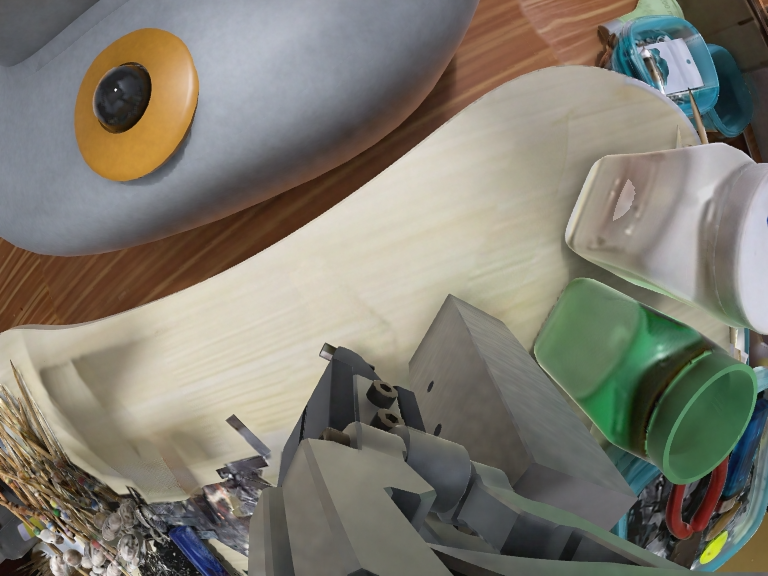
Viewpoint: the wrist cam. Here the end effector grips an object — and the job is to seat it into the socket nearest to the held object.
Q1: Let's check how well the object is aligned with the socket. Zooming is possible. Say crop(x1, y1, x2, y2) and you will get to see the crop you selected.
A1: crop(290, 300, 510, 520)
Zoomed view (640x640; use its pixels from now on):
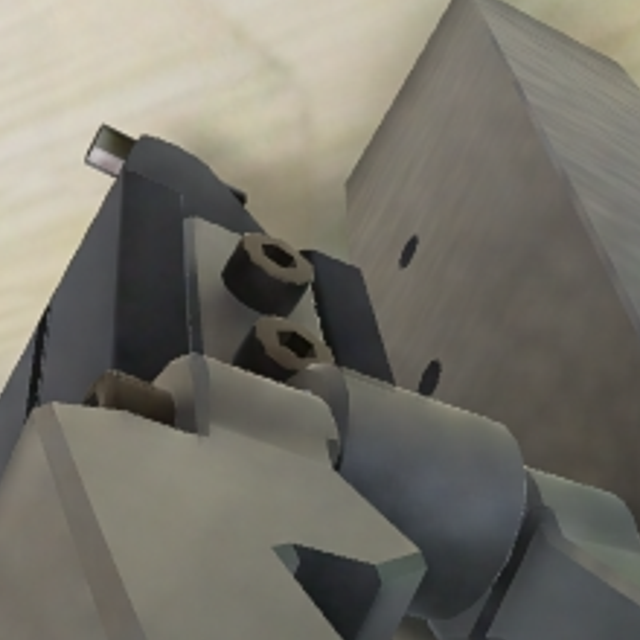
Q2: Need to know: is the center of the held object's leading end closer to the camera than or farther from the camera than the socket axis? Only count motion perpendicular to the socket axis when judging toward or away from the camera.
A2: closer
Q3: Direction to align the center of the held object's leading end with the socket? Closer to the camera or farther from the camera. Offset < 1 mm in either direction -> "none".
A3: farther
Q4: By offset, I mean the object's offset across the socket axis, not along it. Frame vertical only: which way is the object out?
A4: Toward the top
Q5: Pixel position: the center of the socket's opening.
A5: [429, 380]
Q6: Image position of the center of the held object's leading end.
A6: [237, 213]
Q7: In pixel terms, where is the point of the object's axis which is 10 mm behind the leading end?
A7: [150, 171]
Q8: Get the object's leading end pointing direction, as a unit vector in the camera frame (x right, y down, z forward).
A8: [0.88, 0.46, 0.14]
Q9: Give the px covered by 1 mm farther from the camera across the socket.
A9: 3.1
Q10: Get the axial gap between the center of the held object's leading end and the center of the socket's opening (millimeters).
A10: 28.0
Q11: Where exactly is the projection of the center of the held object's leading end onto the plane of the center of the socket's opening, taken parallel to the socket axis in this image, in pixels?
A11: [470, 321]
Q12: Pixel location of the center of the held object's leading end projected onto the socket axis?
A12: [200, 277]
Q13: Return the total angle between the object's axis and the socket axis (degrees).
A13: 4
